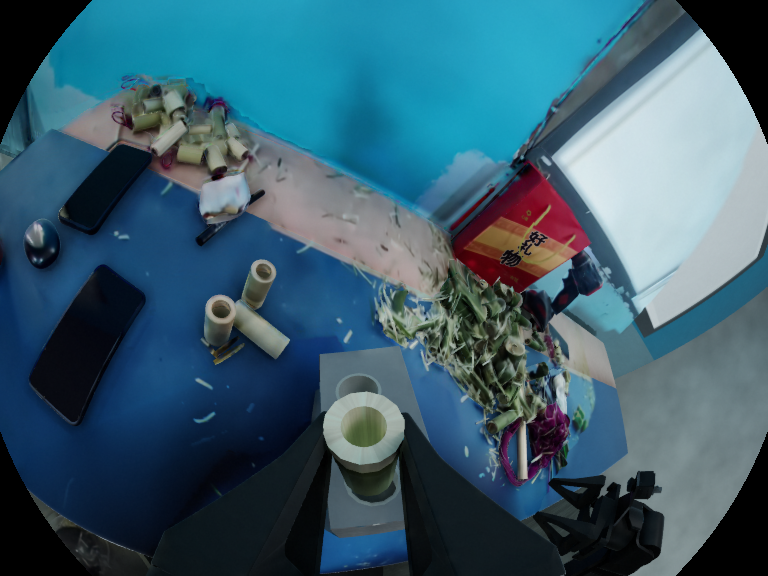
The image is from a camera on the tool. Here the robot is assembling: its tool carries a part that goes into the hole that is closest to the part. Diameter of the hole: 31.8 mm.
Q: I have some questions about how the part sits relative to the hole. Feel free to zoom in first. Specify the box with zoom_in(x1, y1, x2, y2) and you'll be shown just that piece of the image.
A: zoom_in(290, 350, 470, 530)
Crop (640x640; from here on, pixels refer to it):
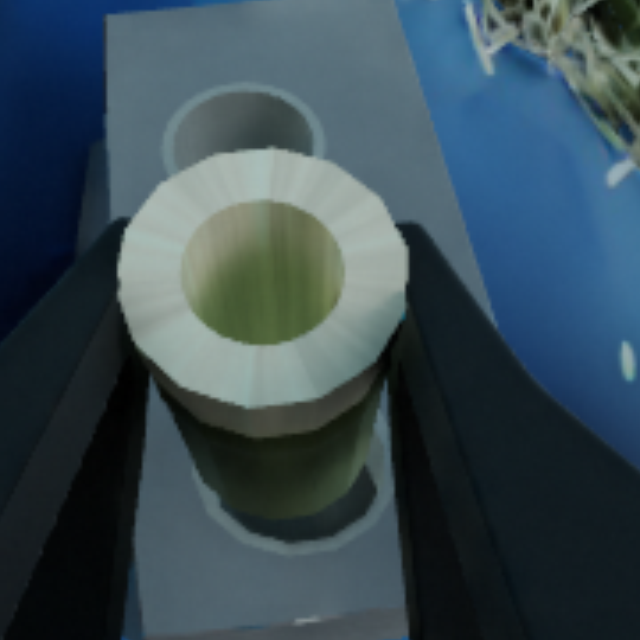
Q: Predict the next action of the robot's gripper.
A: Swing the part's back end 5 degrees away from the viewer, pivoting on its leading end. Move the part 2.3 mm to the right and 7.1 mm away from the viewer. Then slide it straight in.
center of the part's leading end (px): [279, 437]
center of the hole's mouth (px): [295, 461]
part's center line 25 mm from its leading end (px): [273, 390]
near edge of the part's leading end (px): [286, 520]
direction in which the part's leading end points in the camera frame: [-0.02, 0.79, 0.62]
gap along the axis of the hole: 34.3 mm
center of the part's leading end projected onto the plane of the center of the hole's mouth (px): [285, 498]
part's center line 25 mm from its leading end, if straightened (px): [272, 374]
